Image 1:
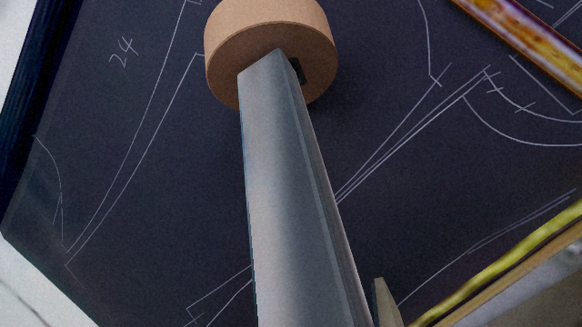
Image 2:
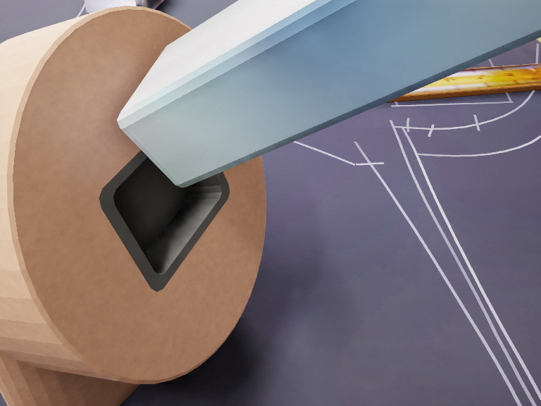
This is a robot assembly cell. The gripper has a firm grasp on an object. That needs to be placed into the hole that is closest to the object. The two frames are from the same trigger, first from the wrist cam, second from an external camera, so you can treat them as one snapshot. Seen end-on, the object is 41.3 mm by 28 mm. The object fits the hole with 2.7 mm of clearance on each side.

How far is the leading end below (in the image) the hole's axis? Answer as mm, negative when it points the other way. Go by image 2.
-24.3
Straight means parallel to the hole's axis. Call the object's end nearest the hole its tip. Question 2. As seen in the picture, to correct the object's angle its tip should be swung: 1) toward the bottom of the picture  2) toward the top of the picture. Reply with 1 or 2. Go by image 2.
2
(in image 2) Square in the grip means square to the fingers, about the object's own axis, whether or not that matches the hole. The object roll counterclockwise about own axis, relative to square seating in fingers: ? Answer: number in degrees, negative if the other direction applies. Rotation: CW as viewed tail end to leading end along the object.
-2
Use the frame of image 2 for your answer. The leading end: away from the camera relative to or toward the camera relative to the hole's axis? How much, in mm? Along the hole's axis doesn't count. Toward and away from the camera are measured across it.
11.6 mm toward
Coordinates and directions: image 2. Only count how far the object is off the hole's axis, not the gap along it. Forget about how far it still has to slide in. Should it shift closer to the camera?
No
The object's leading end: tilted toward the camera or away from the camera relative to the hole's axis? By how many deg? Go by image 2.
2° away
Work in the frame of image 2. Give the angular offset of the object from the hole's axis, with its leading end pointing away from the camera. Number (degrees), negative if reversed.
+2
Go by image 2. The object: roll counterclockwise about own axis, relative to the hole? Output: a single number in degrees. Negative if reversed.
+8
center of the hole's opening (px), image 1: [274, 81]
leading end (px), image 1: [266, 73]
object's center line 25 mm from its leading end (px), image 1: [270, 93]
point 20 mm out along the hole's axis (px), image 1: [277, 99]
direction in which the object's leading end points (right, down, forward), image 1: [-0.18, -0.83, 0.53]
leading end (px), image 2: [169, 117]
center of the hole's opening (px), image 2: [174, 194]
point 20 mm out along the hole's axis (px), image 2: [223, 191]
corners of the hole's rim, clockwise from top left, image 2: [187, 115], [224, 192], [159, 279], [109, 196]
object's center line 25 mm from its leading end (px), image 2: [232, 84]
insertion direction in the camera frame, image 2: [-0.86, 0.04, 0.51]
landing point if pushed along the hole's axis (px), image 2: [140, 121]
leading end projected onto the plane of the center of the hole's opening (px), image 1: [264, 61]
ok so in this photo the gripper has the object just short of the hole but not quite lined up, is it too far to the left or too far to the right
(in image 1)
too far to the left
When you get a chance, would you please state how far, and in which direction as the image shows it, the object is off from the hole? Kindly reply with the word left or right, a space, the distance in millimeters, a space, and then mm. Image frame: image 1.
left 5.7 mm
